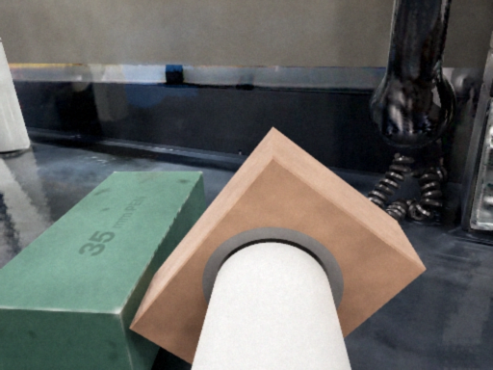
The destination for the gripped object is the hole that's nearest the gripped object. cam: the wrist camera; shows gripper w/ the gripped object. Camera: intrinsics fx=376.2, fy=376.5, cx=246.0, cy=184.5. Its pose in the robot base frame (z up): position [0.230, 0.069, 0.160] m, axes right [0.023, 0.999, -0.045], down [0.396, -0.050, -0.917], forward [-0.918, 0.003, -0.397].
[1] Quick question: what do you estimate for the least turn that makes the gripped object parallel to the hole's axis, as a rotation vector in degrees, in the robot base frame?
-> [1, 6, 0]
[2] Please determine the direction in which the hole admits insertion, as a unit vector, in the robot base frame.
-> [-1.00, 0.09, 0.00]
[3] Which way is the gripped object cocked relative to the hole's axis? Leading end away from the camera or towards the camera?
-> away
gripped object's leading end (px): [271, 293]
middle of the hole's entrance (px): [271, 288]
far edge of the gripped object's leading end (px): [271, 341]
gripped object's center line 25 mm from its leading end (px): [271, 339]
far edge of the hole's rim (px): [271, 332]
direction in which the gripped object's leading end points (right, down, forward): [0.07, -0.30, 0.95]
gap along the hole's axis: 0.0025 m
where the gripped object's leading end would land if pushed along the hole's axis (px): [271, 289]
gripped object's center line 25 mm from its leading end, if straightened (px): [271, 346]
